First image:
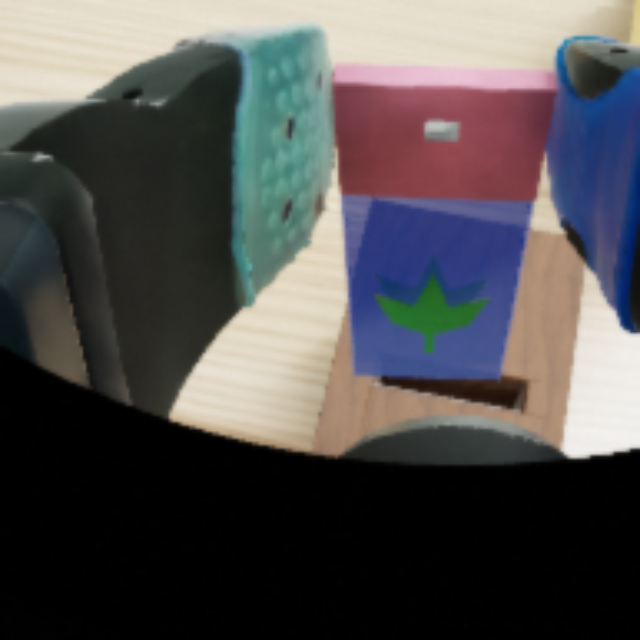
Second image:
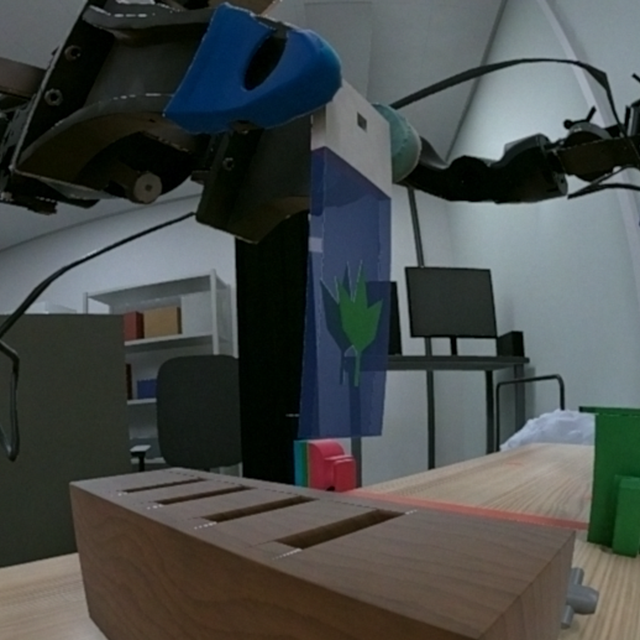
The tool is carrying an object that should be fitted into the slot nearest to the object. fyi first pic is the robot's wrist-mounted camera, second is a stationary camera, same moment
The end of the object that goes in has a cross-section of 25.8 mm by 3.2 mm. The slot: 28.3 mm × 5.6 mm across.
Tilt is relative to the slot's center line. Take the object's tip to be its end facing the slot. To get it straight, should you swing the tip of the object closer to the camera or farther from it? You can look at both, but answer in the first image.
farther
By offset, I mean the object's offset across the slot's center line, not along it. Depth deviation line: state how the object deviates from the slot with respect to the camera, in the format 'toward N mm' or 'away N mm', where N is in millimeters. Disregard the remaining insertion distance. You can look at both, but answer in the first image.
toward 4.5 mm
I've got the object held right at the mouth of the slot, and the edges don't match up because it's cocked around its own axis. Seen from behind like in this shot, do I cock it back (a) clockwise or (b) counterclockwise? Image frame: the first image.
a
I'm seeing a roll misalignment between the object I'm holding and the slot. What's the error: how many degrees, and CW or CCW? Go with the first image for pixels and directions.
9° CCW
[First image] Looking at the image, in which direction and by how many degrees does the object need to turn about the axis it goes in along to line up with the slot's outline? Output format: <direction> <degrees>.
clockwise 9
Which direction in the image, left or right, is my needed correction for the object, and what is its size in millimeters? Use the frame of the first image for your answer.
Right, 4.7 mm
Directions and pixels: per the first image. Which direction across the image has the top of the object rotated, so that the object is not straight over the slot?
Left
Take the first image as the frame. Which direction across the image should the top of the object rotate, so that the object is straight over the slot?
Right
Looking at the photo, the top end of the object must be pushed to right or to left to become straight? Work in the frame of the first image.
right
